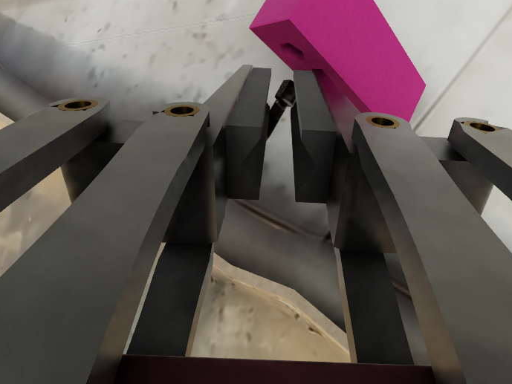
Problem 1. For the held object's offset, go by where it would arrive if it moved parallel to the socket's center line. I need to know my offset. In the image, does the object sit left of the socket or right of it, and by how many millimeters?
Right of it, 7.0 mm

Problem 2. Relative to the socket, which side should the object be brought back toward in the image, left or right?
Left
